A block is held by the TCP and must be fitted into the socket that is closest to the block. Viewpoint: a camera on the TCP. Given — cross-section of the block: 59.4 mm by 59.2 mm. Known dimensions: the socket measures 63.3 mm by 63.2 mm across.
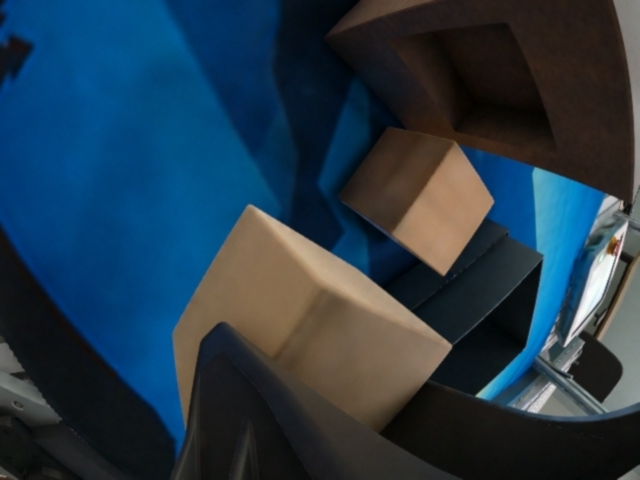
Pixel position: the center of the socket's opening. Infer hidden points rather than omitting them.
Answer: (475, 92)
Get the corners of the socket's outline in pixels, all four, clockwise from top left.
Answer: (385, 40), (507, 22), (560, 159), (455, 131)
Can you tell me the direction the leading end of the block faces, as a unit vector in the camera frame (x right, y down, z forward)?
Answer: [0.56, -0.83, -0.06]
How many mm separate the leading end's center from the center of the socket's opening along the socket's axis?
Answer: 87.6 mm
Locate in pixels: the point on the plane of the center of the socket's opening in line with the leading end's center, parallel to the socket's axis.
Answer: (493, 76)
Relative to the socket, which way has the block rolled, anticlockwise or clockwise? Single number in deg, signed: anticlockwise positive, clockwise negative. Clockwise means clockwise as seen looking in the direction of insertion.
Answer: -1
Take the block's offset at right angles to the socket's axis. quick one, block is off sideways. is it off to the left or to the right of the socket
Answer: to the right
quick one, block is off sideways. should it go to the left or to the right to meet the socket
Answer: to the left
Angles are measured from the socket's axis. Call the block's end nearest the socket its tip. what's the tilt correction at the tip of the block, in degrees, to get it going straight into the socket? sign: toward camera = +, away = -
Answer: +2°
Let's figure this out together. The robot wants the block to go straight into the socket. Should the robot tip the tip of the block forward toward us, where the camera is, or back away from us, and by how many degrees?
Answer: Forward toward us, 2 degrees.
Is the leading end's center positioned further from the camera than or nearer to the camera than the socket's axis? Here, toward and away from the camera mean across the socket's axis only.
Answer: Nearer
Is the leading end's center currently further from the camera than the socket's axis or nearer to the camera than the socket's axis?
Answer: Nearer
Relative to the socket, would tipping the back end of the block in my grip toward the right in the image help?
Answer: No
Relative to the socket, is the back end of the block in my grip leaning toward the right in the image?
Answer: Yes
